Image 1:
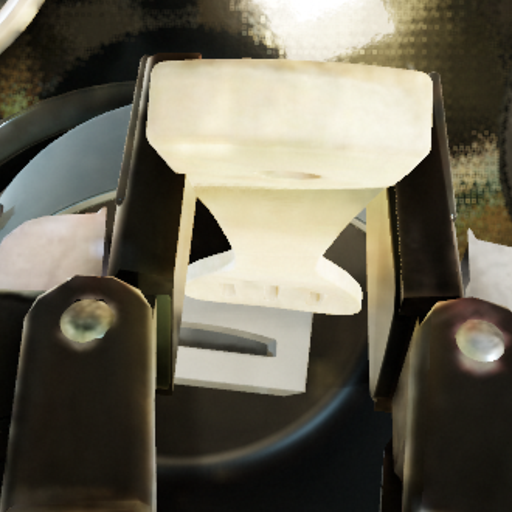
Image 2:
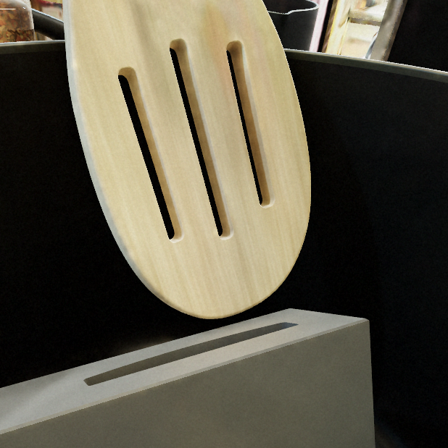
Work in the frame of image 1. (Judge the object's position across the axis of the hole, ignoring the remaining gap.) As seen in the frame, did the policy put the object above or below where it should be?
Above

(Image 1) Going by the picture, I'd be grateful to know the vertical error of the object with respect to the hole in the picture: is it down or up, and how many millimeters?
Up, 13 mm

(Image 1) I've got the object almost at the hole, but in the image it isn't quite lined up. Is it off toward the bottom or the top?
top

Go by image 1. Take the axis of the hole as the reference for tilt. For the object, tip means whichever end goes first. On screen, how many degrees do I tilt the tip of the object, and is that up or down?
3°, down

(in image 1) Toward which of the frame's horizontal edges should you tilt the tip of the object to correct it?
Toward the bottom edge

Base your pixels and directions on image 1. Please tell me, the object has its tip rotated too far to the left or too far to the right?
Too far to the right.

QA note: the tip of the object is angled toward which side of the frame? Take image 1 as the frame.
Right

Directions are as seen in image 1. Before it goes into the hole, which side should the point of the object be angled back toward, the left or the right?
It should be angled back toward the left.

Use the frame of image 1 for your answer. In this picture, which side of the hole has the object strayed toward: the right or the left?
It has strayed toward the right.
